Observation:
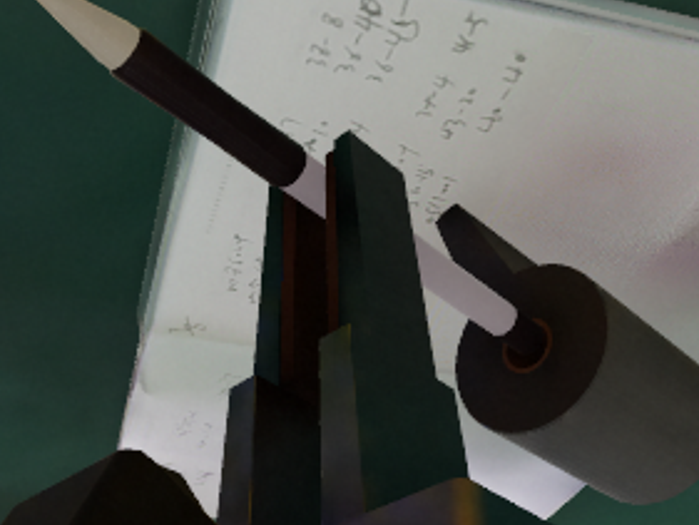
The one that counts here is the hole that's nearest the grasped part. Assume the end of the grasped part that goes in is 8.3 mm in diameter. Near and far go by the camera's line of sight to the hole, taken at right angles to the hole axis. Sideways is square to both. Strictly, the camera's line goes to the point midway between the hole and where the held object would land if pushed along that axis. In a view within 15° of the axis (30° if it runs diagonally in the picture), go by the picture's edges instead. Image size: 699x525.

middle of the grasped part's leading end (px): [530, 340]
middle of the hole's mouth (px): [526, 345]
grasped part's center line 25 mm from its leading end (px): [467, 295]
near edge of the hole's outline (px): [542, 356]
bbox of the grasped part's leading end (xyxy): [515, 324, 545, 356]
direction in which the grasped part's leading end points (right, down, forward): [0.67, 0.47, 0.58]
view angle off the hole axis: 42°
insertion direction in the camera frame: [0.69, 0.46, 0.56]
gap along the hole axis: 0.2 mm
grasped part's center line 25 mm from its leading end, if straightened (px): [465, 295]
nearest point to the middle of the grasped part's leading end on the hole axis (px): [526, 345]
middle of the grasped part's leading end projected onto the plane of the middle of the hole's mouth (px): [531, 340]
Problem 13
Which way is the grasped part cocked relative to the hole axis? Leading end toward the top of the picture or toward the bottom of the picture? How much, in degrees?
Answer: down, 1°
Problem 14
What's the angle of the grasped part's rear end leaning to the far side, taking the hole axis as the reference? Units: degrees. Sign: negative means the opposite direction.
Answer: -1
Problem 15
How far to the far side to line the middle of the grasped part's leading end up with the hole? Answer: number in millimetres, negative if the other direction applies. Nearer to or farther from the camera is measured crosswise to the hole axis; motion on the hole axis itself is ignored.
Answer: 0.3
